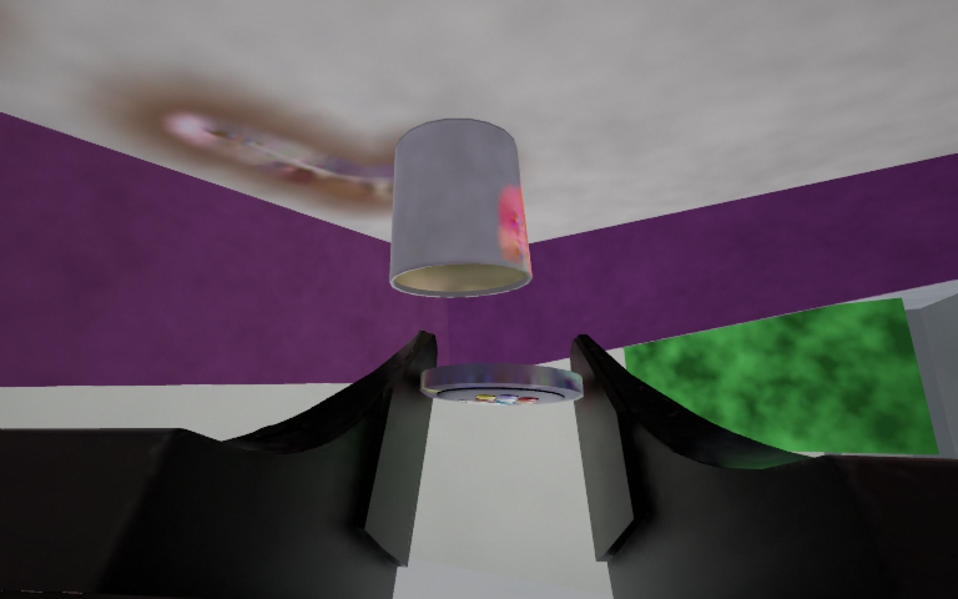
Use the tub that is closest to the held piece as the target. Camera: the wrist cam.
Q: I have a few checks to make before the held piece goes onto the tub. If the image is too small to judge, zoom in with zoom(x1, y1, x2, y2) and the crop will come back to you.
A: zoom(380, 200, 660, 480)
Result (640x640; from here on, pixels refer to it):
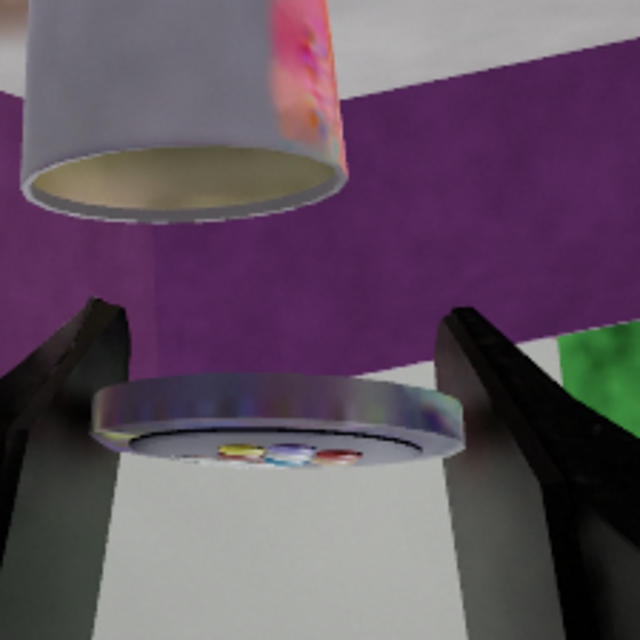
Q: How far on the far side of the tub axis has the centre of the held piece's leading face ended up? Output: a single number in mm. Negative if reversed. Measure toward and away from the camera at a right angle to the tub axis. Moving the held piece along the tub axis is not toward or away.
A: 0.1
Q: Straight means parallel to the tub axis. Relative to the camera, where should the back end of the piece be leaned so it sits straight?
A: Away from the camera
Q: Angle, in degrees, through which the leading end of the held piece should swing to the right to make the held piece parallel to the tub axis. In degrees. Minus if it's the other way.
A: -4
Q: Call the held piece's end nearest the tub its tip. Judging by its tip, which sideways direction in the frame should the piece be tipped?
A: Left
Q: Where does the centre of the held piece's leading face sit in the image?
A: (275, 408)
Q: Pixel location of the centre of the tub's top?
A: (185, 189)
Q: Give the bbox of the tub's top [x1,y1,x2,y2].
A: [82, 162, 287, 212]
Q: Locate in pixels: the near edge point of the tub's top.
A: (179, 162)
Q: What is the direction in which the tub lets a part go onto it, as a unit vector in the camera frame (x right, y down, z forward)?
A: [-0.04, -0.98, 0.20]
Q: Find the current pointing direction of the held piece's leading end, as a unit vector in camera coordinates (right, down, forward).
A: [0.03, -0.94, 0.33]
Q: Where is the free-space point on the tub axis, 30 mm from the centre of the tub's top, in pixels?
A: (193, 412)
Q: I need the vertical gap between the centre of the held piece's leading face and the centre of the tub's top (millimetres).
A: 29.9
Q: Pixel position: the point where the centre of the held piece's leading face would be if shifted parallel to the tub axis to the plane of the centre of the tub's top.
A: (263, 186)
